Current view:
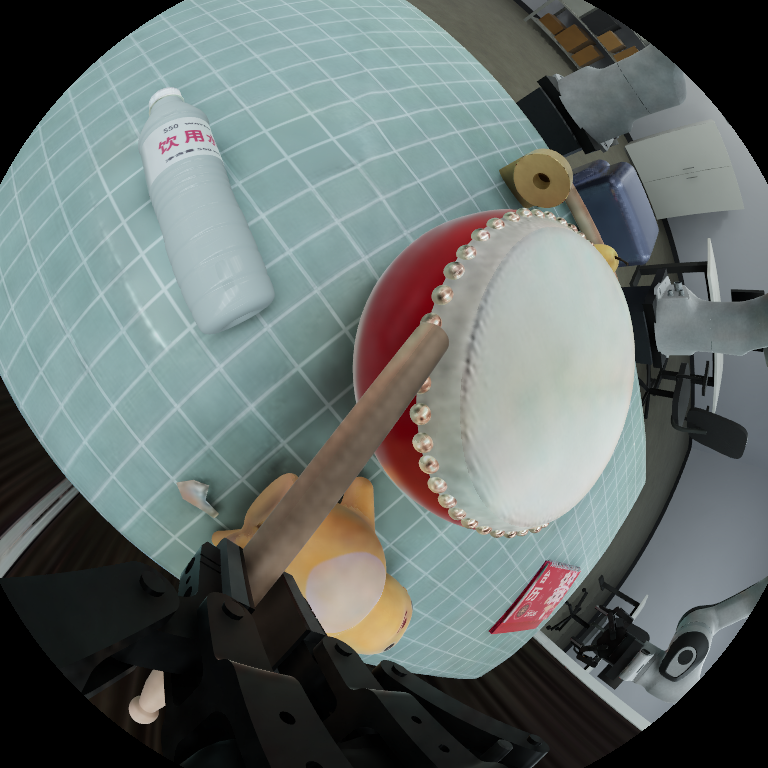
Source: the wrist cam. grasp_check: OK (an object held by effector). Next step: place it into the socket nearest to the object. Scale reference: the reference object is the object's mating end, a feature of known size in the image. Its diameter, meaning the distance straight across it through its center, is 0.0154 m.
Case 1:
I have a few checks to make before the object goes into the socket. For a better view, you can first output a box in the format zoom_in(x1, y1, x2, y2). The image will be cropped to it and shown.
zoom_in(230, 80, 610, 460)
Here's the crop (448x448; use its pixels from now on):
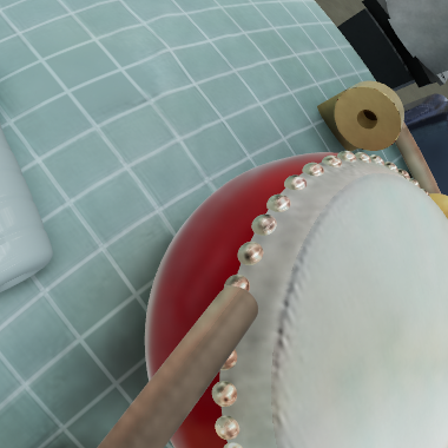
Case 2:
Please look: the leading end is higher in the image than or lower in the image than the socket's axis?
lower
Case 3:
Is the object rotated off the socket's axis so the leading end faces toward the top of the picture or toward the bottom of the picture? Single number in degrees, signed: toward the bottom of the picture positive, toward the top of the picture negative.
-2.9
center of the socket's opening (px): (367, 119)
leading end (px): (243, 297)
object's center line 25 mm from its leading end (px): (205, 349)
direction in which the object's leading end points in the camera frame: [0.57, -0.74, 0.36]
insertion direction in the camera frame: [0.55, -0.73, 0.41]
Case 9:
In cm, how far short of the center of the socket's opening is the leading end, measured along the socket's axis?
Hard to tell at this size: probably 22.30 to 25.70 cm. A closer look would help.
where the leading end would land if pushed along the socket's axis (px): (366, 124)
